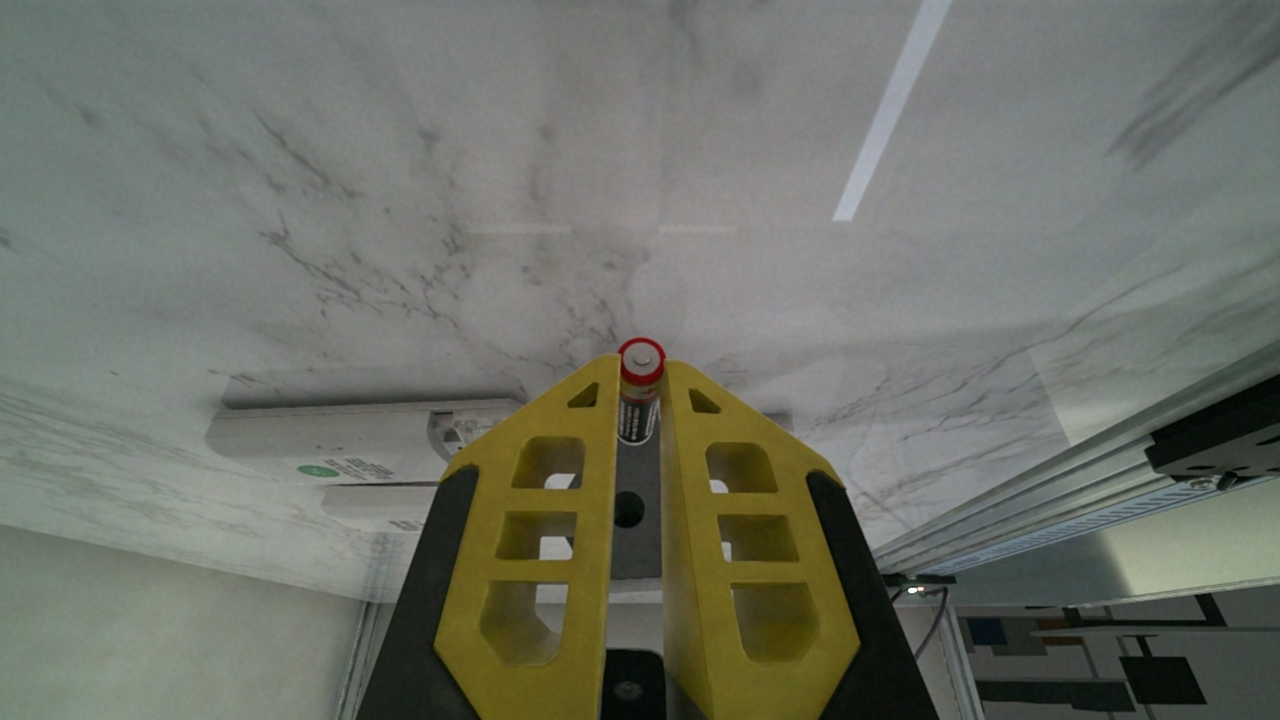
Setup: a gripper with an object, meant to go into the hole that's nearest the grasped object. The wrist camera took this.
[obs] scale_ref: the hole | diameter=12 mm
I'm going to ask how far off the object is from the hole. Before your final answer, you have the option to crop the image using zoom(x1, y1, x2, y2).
zoom(500, 340, 740, 580)
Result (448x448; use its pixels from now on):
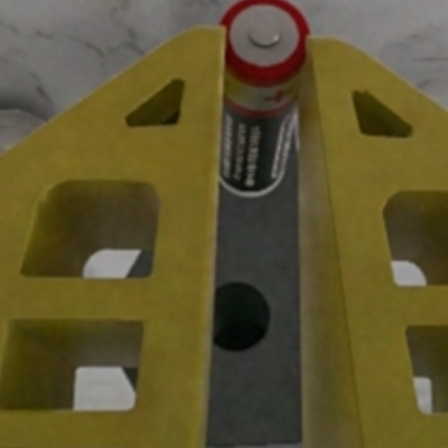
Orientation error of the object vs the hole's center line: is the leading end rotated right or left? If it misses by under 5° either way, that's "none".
none
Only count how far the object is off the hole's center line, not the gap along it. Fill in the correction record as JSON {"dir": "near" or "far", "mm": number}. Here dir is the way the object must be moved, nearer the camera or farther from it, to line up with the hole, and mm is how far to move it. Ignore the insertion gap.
{"dir": "near", "mm": 12}
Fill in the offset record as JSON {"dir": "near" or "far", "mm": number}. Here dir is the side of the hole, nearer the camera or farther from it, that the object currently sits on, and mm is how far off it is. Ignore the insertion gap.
{"dir": "far", "mm": 12}
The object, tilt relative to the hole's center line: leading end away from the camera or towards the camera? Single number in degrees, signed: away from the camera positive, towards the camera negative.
5
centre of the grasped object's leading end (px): [249, 165]
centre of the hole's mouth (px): [236, 316]
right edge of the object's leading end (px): [283, 162]
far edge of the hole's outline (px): [232, 281]
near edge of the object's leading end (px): [252, 198]
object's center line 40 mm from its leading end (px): [262, 48]
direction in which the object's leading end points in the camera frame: [-0.05, 0.44, 0.90]
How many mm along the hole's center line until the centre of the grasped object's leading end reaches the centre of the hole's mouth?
Can't tell exactly from nearly end-on: about 27 to 46 mm. A look from the side would help.
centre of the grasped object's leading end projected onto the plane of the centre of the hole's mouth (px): [254, 245]
